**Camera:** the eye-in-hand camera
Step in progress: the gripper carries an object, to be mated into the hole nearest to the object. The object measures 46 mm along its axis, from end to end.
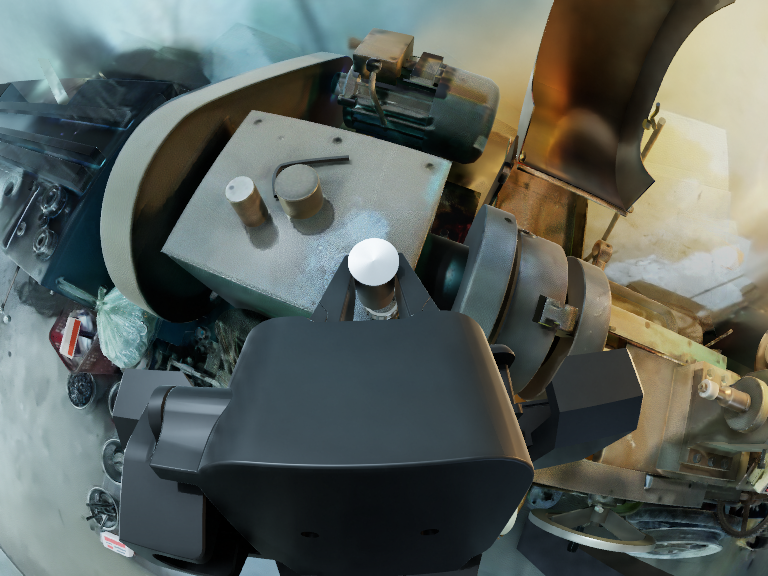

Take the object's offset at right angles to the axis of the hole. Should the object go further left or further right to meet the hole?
right
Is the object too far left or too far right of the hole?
left
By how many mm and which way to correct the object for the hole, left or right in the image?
3.4 mm right
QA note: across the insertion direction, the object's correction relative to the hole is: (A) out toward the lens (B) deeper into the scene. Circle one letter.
B
